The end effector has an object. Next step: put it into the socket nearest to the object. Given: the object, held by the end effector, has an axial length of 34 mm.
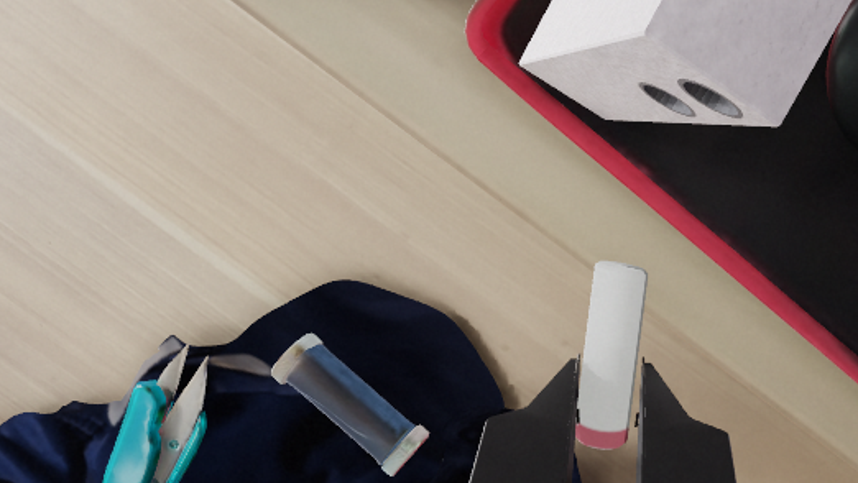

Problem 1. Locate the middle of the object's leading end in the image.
[622, 262]
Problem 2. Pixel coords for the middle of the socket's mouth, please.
[710, 99]
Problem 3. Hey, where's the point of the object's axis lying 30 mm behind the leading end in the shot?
[601, 423]
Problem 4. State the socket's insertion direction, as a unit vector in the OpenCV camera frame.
[0.49, -0.87, -0.10]
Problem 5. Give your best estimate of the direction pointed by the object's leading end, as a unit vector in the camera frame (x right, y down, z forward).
[0.12, -0.99, -0.10]
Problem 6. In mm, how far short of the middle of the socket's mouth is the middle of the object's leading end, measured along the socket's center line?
33 mm
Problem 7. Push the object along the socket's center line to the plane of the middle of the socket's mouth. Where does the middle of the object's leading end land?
[712, 100]
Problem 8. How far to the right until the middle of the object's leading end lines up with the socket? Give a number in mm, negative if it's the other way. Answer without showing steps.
-1
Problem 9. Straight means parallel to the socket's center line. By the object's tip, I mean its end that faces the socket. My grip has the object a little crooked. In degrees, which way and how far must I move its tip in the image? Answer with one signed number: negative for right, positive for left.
-22°
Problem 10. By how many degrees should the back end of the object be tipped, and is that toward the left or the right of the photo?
22°, toward the left.
